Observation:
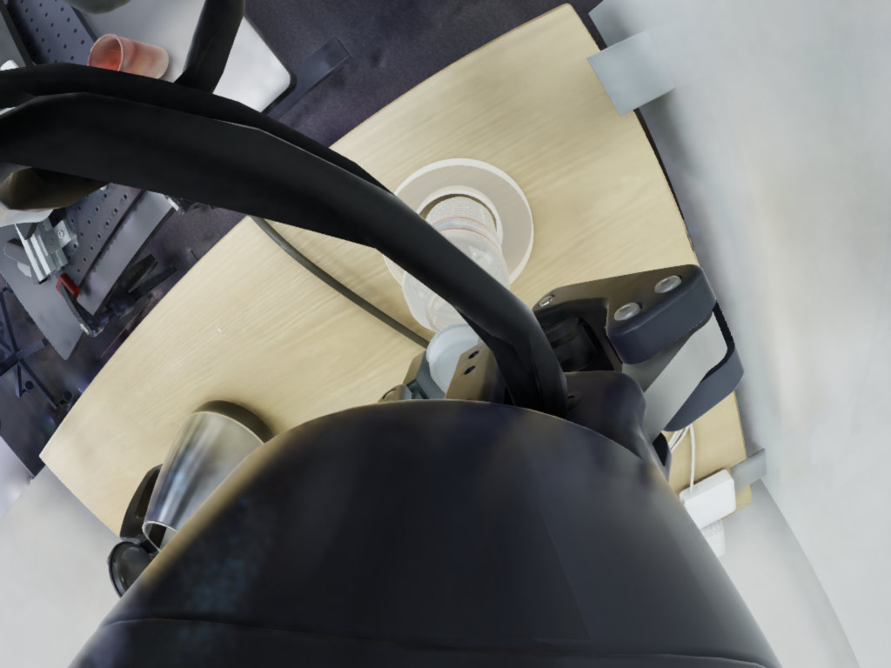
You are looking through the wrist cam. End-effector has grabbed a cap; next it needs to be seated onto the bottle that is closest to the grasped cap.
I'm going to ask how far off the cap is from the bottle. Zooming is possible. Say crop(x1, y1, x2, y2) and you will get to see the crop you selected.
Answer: crop(380, 220, 540, 380)
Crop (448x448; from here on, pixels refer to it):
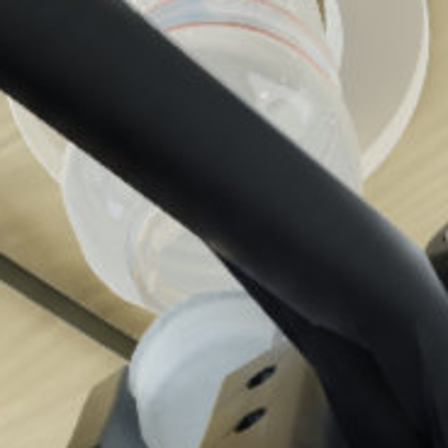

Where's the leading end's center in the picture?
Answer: (229, 379)

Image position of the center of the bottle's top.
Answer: (206, 275)

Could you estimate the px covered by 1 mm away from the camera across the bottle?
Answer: 5.2

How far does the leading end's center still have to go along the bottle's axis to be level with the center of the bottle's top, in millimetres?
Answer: 43 mm

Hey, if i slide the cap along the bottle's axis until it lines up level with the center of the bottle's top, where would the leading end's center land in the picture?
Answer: (231, 256)

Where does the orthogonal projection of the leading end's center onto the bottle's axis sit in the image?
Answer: (197, 401)

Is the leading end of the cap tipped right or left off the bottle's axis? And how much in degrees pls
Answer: Left, 7°

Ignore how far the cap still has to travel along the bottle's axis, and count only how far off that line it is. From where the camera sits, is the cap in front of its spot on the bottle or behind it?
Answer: in front

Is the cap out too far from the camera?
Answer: No
